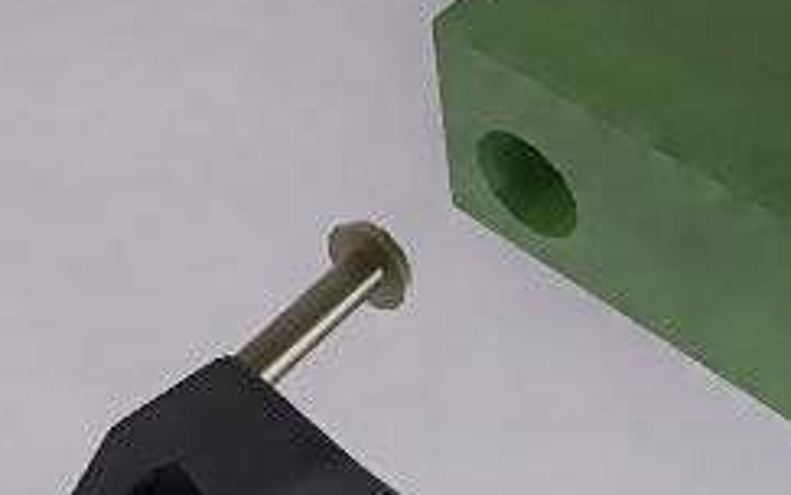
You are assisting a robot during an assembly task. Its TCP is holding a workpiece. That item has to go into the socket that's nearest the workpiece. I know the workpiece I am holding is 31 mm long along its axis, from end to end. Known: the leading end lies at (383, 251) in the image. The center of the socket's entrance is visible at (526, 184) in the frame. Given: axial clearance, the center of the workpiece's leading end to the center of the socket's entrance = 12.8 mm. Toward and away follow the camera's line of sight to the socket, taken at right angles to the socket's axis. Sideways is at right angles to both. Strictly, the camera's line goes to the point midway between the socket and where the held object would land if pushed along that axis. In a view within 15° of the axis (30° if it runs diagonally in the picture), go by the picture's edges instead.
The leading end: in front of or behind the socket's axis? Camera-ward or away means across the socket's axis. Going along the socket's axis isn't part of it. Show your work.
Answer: Leading end at (383, 251), socket at (526, 184)
Gap along the axis ≈ 12.8 mm
Pushed straight in, it lands at (464, 178)
Its miss has a component of 41.8 px away from the viewer
Scale that way ≈ 4.64 px/mm
Offset = 41.8 / 4.64 = 9.0 mm
So: Behind

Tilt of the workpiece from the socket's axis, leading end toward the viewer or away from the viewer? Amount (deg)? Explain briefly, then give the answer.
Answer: If it were straight, the workpiece would be seen about 65° from end-on
It's seen about 57° from end-on
Its tail end leans 65 - 57 = 8° toward the viewer, so its leading end points away from the viewer
So: Away, 8°

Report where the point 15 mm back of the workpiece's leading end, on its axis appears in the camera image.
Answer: (288, 339)

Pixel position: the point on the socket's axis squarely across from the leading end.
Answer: (443, 261)
